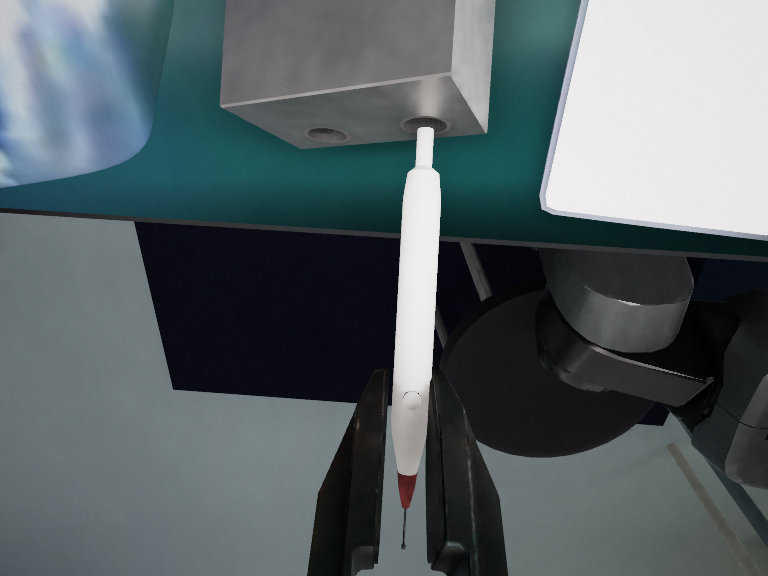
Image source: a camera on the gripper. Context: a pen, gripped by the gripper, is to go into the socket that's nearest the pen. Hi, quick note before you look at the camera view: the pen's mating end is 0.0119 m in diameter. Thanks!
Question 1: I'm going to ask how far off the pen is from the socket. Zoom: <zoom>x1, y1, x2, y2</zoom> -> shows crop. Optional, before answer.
<zoom>330, 90, 540, 300</zoom>
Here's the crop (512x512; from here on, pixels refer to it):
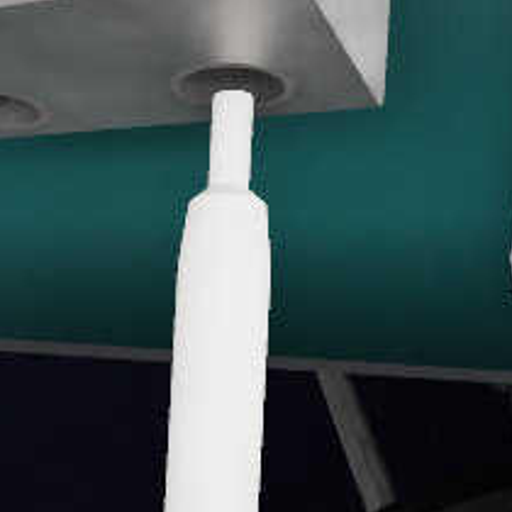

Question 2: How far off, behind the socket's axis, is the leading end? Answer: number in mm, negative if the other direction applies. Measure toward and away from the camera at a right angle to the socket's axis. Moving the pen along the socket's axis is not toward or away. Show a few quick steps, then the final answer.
Leading end at [233, 97], socket at [232, 87]
Gap along the axis ≈ 0.6 mm
Pushed straight in, it lands at [233, 93]
Its miss has a component of 5.8 px away from the viewer
Scale that way ≈ 2.78 px/mm
Offset = 5.8 / 2.78 = 2.1 mm
=> 2.1

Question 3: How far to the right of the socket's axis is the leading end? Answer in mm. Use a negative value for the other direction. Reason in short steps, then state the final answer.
Leading end at [233, 97], socket at [232, 87]
Gap along the axis ≈ 0.6 mm
Pushed straight in, it lands at [233, 93]
Its miss has a component of 1.9 px to the right
Scale that way ≈ 7.77 px/mm
Offset = 1.9 / 7.77 = 0.2 mm
=> 0.2

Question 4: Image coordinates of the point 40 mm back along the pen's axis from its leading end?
[216, 404]

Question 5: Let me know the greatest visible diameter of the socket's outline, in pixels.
107 px

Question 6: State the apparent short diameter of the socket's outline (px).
38 px

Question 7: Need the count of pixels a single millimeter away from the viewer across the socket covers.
2.8

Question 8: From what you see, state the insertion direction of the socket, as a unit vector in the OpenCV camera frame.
[0.06, -1.00, 0.00]

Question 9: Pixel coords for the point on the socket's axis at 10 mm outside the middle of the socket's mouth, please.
[227, 165]

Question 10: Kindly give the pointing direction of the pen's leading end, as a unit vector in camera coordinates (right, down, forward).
[0.06, -1.00, 0.01]

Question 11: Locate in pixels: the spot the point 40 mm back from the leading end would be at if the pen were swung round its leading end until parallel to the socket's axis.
[214, 404]

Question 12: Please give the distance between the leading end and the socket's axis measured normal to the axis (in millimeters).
2.1 mm
